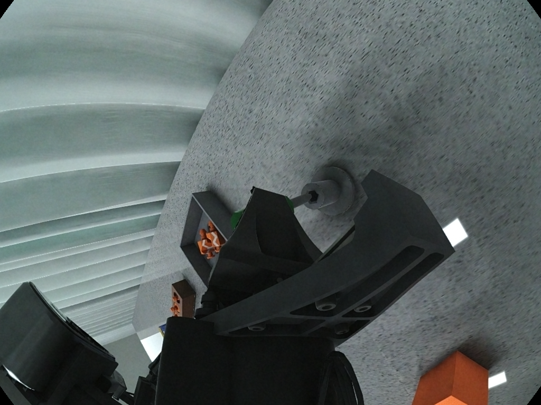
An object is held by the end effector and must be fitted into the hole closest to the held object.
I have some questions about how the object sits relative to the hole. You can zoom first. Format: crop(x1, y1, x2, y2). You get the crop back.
crop(260, 140, 360, 240)
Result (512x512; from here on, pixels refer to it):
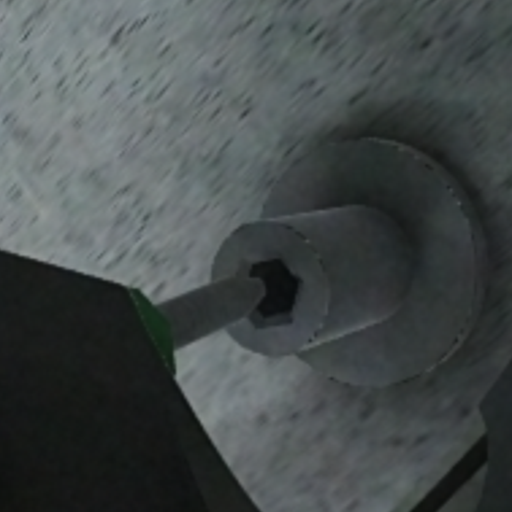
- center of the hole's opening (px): [267, 289]
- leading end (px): [258, 287]
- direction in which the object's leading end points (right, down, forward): [0.68, -0.26, 0.69]
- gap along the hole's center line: 5.5 mm
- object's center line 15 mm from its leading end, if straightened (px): [205, 301]
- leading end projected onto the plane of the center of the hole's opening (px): [276, 283]

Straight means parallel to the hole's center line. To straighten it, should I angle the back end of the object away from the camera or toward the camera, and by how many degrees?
Toward the camera, 4 degrees

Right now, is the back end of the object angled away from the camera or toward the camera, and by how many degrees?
Away from the camera, 4 degrees

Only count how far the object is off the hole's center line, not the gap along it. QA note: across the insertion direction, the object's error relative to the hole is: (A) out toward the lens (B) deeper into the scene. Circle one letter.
A

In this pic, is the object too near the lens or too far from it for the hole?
Too near

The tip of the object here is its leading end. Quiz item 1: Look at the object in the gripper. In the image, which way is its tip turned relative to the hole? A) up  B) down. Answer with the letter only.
A

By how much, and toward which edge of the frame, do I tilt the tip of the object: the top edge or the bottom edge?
5° toward the bottom edge
